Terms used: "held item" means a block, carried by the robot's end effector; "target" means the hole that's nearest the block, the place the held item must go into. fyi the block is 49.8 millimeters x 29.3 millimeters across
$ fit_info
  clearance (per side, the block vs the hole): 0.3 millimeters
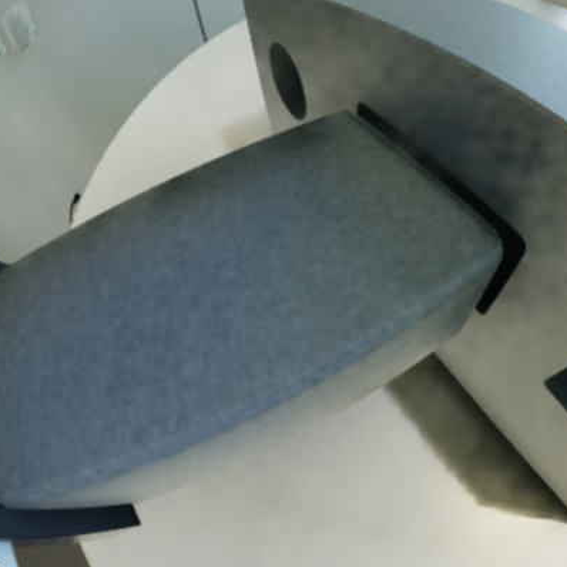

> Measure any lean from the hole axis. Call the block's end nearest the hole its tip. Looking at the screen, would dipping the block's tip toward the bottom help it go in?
No

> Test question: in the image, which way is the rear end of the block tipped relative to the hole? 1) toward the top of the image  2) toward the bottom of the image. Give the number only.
1

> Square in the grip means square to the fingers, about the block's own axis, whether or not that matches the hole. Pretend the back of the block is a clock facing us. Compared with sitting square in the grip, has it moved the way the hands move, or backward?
It has moved backward, 1.6°.

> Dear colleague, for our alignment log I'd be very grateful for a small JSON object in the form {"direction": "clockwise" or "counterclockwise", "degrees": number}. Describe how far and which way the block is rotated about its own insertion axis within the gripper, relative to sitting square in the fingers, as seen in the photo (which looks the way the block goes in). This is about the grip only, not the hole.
{"direction": "counterclockwise", "degrees": 1.6}

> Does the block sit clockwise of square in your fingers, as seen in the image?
No

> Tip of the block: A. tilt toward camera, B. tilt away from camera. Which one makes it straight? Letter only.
A

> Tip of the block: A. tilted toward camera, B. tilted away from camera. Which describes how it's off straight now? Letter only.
B

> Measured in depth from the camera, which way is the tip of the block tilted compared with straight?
Away from the camera

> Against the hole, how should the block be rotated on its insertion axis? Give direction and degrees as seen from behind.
Clockwise 1.5°

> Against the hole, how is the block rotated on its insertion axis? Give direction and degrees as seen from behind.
Anticlockwise 1.5°

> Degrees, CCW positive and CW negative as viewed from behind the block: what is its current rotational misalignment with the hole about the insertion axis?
1.5°
